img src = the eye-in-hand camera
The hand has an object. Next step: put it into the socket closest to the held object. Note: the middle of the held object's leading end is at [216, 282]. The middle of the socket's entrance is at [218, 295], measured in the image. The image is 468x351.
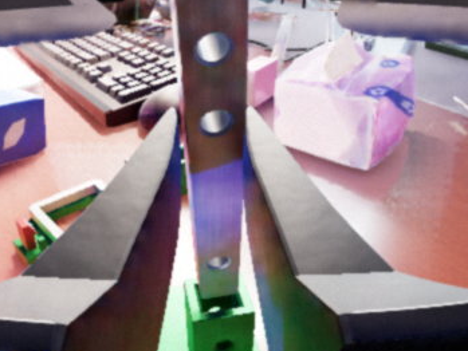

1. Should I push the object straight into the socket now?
No. Tilt the object's top 19 degrees away from the camera, pivoting on its leading end. Shift the object 0.6 mm right. Then guide it straight in.
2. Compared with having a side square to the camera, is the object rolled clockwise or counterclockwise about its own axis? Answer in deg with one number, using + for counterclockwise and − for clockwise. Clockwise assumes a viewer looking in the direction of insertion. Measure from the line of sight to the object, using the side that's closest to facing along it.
8
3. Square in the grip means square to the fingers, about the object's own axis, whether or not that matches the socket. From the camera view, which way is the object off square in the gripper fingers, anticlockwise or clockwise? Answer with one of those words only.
anticlockwise
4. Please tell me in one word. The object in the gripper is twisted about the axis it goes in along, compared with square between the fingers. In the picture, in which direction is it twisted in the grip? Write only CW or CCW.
CCW
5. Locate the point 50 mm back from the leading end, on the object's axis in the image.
[214, 204]
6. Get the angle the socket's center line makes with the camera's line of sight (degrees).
45 degrees
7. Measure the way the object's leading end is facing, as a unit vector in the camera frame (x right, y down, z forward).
[0.06, 0.76, 0.65]
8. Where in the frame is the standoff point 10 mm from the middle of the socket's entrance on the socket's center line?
[218, 276]
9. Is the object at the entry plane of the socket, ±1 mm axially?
No
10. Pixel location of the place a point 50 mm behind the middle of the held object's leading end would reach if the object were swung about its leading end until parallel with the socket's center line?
[214, 169]
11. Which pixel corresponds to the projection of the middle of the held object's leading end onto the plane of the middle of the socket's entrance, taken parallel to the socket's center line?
[216, 295]
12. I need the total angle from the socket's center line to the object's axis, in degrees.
19 degrees
